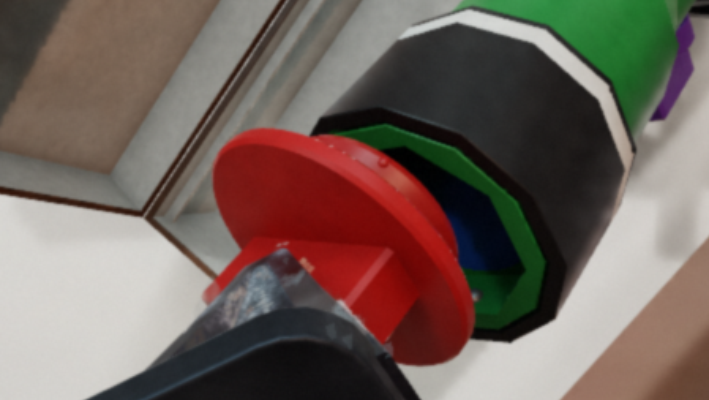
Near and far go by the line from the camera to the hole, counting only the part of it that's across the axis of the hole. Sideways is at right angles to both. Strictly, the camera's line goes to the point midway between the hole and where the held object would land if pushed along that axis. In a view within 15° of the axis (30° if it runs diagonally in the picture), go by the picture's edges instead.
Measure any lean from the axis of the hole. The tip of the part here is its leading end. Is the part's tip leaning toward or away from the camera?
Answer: It's leaning toward the camera.
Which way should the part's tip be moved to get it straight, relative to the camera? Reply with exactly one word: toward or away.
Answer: away
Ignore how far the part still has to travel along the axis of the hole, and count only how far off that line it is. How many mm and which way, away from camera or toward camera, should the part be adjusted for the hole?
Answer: 2 mm away from the camera.
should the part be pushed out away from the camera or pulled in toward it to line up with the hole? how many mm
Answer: pushed out away from the camera, 2 mm
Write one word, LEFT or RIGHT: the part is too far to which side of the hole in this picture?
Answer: LEFT
